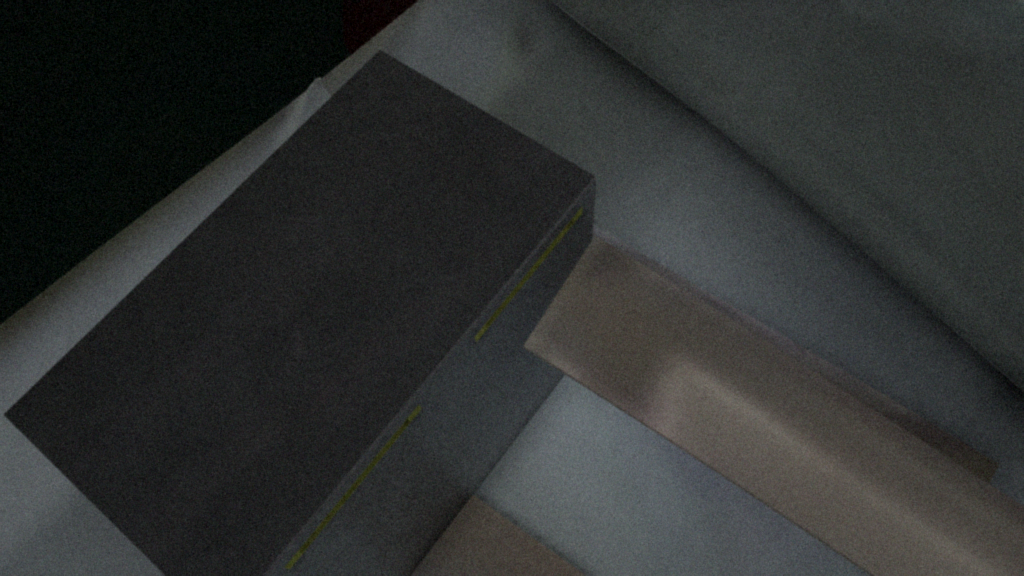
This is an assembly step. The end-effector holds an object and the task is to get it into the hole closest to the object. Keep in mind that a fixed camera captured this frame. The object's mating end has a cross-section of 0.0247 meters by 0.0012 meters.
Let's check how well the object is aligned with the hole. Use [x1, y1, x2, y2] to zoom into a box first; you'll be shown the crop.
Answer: [454, 6, 1024, 576]
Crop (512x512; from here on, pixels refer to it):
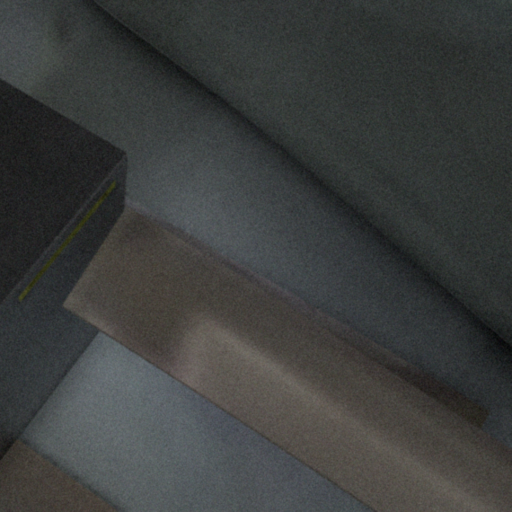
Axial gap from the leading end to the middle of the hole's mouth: 5.6 mm
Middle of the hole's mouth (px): (69, 239)
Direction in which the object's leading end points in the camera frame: [-0.82, -0.52, 0.22]
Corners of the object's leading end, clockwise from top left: (126, 206), (126, 208), (57, 303), (57, 301)
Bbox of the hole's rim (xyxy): [28, 190, 107, 290]
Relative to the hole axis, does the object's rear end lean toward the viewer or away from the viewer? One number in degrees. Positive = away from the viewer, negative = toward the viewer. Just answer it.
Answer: 5
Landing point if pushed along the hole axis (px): (69, 238)
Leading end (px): (93, 253)
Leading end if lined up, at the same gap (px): (92, 254)
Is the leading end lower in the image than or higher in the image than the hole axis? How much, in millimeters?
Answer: 0.2 mm higher
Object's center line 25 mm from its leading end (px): (204, 323)
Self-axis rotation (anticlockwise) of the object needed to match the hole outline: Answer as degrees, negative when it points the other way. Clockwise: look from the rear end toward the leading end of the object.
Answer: 2
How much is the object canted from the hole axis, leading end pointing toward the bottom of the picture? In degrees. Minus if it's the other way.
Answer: 1
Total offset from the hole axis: 0.3 mm
